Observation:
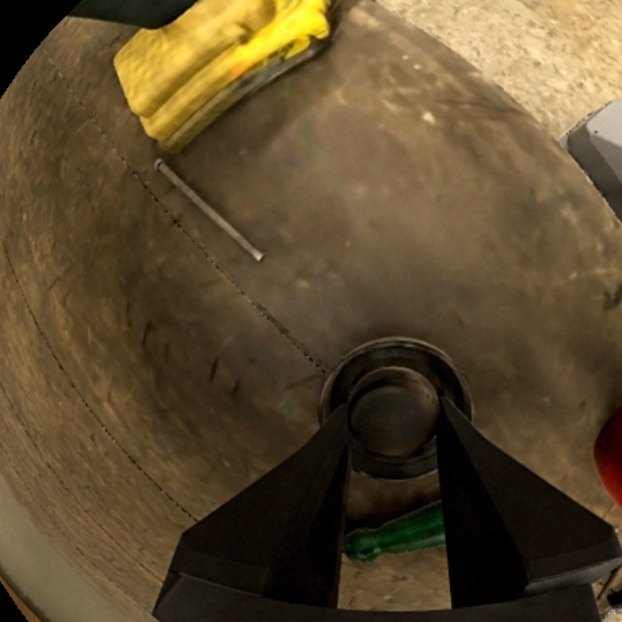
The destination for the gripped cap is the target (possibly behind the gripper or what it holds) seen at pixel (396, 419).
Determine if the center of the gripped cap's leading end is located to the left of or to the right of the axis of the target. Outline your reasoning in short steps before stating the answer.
Leading end at (393, 405), target at (396, 419)
Gap along the axis ≈ 7.1 mm
Pushed straight in, it lands at (394, 397)
Its miss has a component of 2.8 px to the left
Scale that way ≈ 2.6 px/mm
Offset = 2.8 / 2.6 = 1.1 mm
=> Left
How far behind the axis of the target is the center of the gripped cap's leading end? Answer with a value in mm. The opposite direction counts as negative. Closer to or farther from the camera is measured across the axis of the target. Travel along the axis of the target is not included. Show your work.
Leading end at (393, 405), target at (396, 419)
Gap along the axis ≈ 7.1 mm
Pushed straight in, it lands at (394, 397)
Its miss has a component of 21.8 px toward the viewer
Scale that way ≈ 2.34 px/mm
Offset = 21.8 / 2.34 = 9.3 mm
=> -9.3
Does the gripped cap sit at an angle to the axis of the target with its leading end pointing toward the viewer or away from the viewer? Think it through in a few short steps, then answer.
Leading end at (393, 405)
10 mm back along its center line: (393, 422)
If it were straight, that would be at (393, 418)
The difference has a component of 4.0 px away from the viewer
At about 2.67 px/mm, that's 4.0 / 2.67 = 1.5 mm
Its back end leans asin(1.5 / 10) = 9° that way, so its leading end points toward the viewer
=> Toward
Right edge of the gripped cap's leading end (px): (437, 405)
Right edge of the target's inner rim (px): (471, 418)
